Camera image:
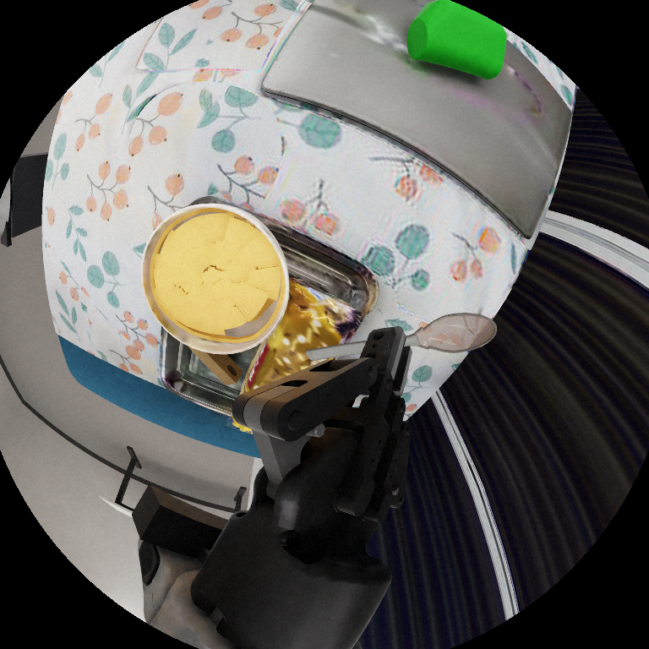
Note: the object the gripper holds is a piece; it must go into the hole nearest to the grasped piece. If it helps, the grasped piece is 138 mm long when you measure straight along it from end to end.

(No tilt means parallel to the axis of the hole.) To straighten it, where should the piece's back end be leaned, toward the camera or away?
It should be leaned away from the camera.

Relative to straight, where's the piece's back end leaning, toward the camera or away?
It's leaning toward the camera.

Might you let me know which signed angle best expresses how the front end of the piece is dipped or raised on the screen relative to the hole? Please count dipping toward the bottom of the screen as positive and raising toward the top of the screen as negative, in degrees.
-4.8°

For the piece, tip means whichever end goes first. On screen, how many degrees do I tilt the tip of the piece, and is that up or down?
4.8°, down

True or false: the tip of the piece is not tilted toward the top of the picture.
False

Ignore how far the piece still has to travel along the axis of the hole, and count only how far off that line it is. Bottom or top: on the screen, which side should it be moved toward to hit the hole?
top

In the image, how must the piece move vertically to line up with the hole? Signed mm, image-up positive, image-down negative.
+2 mm

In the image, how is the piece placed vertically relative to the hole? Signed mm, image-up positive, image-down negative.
-2 mm
